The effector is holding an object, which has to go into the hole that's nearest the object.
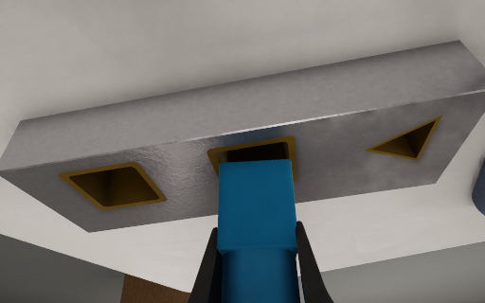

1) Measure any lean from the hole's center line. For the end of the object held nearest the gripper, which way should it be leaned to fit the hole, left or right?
right

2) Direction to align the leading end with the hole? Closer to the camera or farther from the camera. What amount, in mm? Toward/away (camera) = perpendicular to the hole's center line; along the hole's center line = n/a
0.5 mm closer

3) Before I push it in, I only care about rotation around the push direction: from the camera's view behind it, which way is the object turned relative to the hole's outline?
Clockwise

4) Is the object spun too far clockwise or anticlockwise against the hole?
clockwise

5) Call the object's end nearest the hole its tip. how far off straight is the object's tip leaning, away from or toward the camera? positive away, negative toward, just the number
-4°

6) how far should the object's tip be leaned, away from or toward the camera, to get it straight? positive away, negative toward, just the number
+4°

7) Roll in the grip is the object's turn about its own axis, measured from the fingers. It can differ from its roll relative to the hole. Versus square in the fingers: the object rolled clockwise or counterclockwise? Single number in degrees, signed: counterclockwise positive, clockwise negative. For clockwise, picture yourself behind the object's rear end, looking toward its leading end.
-6
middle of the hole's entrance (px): (255, 167)
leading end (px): (256, 177)
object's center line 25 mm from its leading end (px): (258, 226)
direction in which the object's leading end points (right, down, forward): [-0.01, -0.84, 0.54]
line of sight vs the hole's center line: 56 degrees
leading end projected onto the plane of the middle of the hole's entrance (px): (255, 167)
